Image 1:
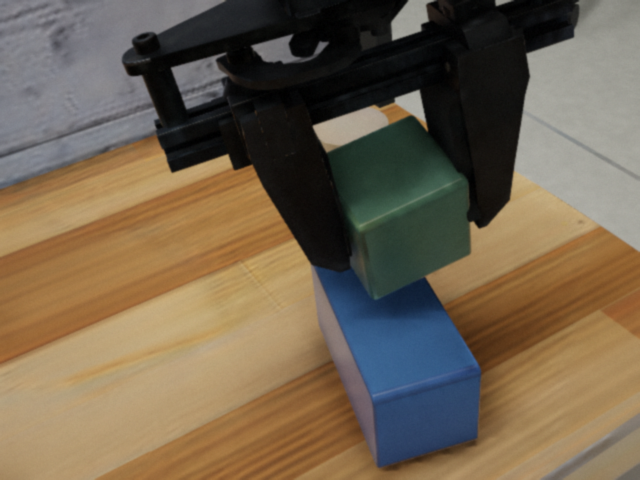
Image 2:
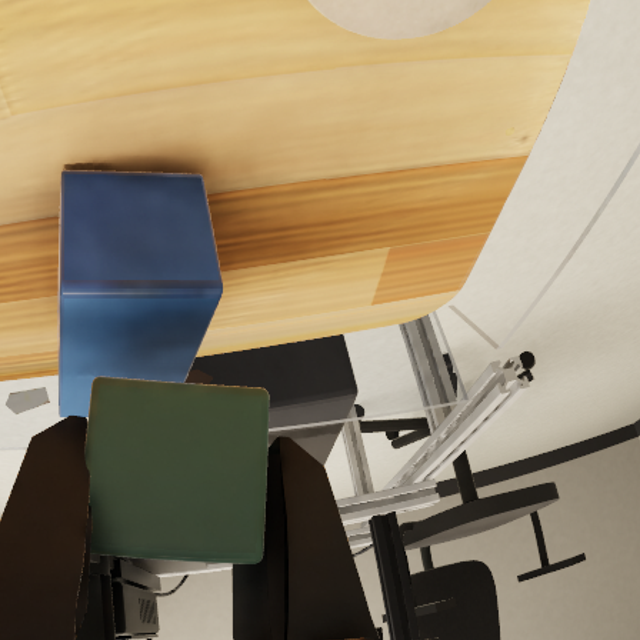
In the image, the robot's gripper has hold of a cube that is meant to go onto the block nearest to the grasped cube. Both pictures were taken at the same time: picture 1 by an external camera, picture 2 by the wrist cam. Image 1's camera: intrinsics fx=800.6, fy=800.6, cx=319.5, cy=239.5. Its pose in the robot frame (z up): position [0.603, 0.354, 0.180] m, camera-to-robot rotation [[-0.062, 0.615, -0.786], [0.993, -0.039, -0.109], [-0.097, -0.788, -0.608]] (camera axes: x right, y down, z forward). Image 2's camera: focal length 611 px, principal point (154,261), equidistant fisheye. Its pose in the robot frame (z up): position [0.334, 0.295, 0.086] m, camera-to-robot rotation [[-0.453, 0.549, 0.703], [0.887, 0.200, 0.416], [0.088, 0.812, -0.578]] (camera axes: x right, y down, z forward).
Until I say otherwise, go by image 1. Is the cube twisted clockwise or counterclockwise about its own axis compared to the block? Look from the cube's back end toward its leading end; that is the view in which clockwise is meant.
counterclockwise

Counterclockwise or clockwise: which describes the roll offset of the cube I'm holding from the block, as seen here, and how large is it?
Counterclockwise, 7°.

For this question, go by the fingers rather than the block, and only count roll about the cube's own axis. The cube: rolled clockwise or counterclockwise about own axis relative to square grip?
counterclockwise

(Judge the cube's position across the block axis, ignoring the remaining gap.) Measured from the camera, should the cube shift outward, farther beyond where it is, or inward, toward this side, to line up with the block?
Inward

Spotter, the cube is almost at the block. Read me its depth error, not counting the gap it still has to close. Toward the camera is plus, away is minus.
-12.9 mm

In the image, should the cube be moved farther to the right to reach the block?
No

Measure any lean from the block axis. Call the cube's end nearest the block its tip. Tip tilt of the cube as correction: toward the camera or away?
As correction, the tip should be tilted 14° toward the camera.

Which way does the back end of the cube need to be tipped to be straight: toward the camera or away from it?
The back end needs to be tipped away from the camera.

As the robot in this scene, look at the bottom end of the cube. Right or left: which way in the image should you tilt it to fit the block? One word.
left

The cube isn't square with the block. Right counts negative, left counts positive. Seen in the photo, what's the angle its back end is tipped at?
4°

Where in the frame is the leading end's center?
(398,242)

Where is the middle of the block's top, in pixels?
(387,306)

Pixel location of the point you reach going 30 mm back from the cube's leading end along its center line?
(387,169)

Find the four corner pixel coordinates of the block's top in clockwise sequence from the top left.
(308,255), (399,232), (482,368), (371,399)

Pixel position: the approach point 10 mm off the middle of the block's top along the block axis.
(385,279)

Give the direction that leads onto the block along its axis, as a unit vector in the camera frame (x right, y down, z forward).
[0.10, 0.79, 0.61]

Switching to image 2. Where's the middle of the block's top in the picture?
(126,368)

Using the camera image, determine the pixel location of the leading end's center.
(177,398)

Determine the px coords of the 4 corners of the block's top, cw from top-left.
(59,291), (225,292), (171,417), (58,419)

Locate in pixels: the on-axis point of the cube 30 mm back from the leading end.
(165,555)

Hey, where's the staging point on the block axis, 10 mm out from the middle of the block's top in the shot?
(130,411)

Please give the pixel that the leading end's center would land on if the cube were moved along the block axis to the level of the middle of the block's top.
(170,343)

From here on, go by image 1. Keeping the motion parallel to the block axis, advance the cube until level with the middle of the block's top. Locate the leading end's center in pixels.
(400,275)

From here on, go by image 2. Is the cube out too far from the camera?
No

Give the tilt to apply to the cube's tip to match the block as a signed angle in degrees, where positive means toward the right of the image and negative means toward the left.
-10°

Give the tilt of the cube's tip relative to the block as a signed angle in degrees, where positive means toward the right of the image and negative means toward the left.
+10°
